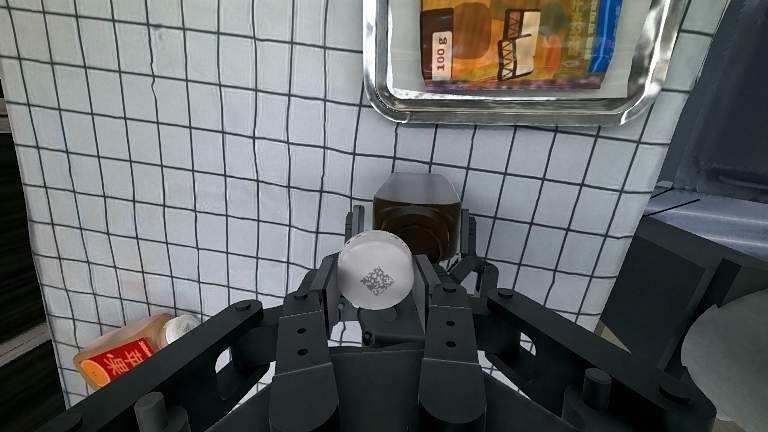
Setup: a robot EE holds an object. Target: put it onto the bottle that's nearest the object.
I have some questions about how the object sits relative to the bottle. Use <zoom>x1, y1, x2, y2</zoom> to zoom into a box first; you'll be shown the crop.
<zoom>270, 130, 500, 360</zoom>
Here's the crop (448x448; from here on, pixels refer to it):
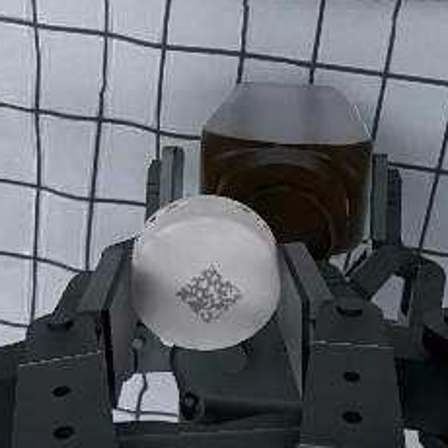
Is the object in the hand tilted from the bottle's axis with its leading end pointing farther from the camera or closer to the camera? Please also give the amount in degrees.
Closer, 3 deg
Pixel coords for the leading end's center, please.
(205, 262)
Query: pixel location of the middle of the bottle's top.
(281, 238)
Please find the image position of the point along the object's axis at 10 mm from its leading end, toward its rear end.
(205, 281)
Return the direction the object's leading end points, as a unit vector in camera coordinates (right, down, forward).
[-0.04, -0.35, 0.94]
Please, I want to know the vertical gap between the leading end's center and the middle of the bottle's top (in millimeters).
23.7 mm
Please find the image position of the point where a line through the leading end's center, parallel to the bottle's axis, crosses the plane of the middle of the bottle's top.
(215, 228)
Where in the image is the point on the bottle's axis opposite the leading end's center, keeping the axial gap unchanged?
(280, 273)
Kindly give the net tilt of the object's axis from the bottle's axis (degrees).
9 deg
